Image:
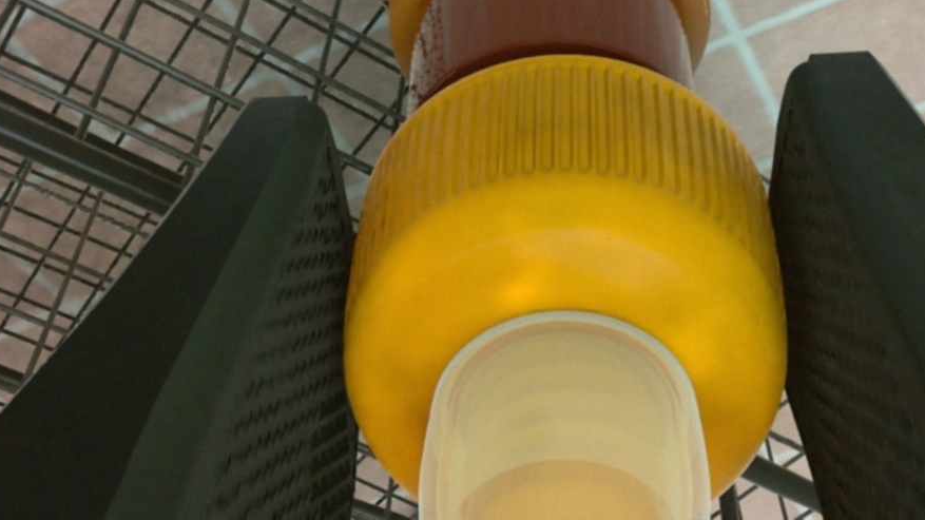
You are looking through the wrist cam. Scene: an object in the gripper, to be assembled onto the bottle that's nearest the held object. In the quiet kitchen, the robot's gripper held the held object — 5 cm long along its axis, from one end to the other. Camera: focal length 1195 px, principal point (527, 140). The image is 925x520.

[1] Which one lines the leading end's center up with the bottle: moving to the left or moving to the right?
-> left
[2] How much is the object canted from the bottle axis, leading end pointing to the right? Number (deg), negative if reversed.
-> 0.8
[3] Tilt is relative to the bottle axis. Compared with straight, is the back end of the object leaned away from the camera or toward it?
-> Toward the camera
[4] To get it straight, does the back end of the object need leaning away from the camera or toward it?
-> Away from the camera
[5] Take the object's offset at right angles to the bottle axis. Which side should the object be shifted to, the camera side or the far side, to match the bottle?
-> The camera side, 3 mm.
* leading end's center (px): (564, 239)
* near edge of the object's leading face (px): (558, 51)
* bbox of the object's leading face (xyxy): [362, 53, 768, 399]
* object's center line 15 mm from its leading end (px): (566, 354)
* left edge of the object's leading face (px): (362, 245)
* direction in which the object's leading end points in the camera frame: [0.02, -0.45, 0.89]
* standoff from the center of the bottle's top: 7 mm
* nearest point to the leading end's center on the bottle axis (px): (554, 214)
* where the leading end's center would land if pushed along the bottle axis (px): (562, 183)
